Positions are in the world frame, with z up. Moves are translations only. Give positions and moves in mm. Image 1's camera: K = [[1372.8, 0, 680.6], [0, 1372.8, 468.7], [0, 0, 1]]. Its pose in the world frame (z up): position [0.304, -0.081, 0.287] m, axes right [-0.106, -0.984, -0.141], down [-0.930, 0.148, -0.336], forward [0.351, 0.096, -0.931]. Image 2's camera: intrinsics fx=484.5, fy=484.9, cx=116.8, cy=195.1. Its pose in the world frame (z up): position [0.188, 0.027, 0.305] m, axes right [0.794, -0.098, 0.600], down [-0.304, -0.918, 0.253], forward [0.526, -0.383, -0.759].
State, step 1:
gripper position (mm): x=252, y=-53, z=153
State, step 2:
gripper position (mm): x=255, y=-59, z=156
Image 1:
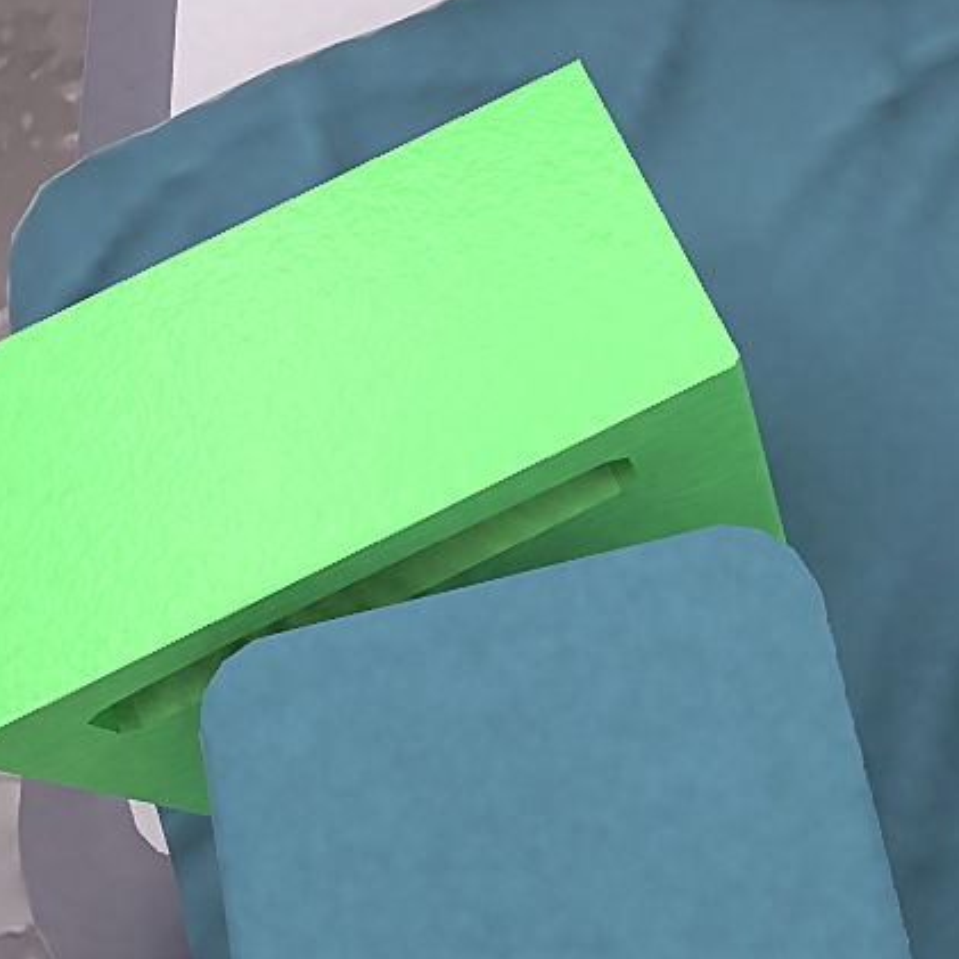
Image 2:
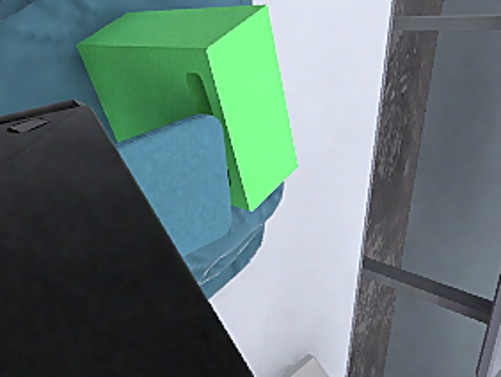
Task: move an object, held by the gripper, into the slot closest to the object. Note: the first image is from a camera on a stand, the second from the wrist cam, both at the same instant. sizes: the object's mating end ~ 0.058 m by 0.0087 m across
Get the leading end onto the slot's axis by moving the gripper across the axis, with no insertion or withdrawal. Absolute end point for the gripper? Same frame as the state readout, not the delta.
x=251, y=-46, z=146
